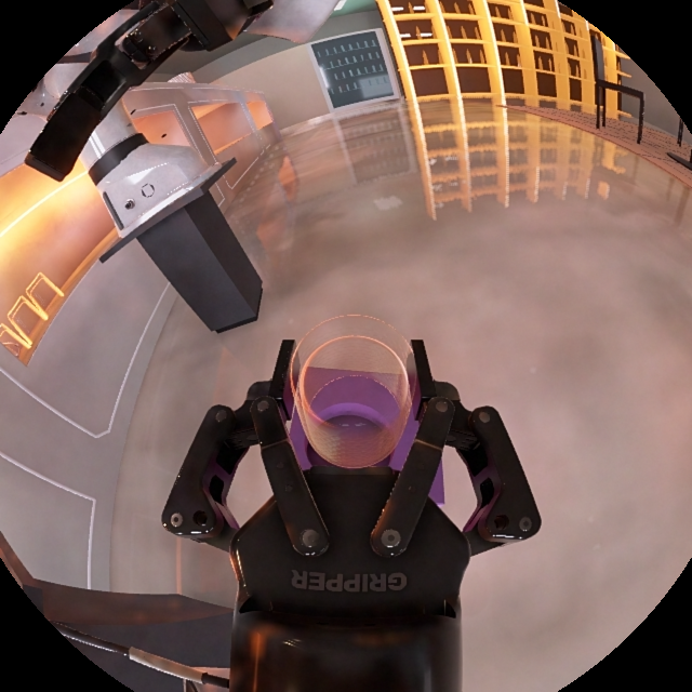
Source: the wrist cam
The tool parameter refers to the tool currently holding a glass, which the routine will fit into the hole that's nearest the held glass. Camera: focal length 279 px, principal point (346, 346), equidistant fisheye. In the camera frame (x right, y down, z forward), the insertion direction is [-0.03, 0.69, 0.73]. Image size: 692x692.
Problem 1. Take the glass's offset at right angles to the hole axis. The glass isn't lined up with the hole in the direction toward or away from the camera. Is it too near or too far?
Too far

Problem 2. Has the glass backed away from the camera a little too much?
Yes

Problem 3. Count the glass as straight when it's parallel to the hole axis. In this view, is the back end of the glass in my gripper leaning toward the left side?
Yes

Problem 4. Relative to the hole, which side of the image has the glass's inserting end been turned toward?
Right

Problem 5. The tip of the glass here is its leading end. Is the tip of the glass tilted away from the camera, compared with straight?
Yes

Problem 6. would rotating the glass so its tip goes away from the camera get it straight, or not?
no

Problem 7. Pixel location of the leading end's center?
(354, 418)

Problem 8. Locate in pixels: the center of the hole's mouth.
(349, 441)

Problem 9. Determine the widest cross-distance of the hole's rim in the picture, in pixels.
91

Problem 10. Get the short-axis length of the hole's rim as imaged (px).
81

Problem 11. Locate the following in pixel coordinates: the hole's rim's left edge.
(304, 435)

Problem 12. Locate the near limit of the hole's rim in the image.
(344, 484)

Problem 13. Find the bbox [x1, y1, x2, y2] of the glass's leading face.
[304, 373, 403, 468]

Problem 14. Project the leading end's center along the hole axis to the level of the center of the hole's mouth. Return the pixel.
(351, 437)

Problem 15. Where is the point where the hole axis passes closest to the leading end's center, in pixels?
(351, 422)
